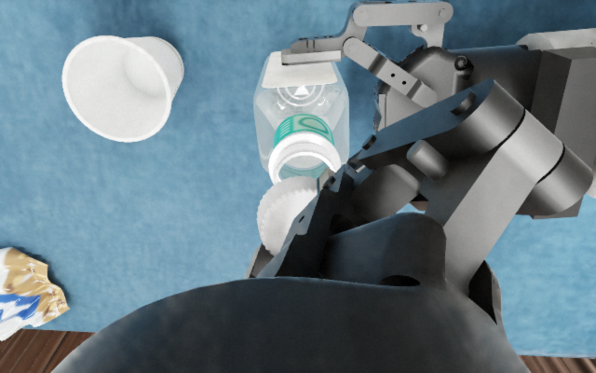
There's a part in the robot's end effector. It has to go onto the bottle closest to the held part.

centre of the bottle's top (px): (305, 180)
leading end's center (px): (297, 213)
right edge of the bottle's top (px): (336, 179)
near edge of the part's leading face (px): (296, 175)
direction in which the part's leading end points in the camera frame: [-0.19, -0.41, 0.89]
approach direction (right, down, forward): [0.00, -0.47, 0.88]
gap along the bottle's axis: 22.1 mm
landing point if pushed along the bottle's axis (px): (297, 189)
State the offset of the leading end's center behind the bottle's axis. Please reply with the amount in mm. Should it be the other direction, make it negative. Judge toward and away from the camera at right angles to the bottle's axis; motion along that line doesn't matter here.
4.8
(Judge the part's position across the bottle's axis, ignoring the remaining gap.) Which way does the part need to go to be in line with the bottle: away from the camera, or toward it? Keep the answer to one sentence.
It needs to go toward the camera.
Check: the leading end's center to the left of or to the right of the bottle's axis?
left
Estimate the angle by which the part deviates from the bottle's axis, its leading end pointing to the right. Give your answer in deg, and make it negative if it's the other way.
-10.7
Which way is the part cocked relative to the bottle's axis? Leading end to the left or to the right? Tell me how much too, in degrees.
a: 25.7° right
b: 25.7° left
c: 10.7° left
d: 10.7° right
c
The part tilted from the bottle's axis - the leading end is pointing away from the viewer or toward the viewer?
away
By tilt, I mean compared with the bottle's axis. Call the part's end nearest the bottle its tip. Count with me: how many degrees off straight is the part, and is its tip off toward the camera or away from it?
3.4 degrees, away from the camera.
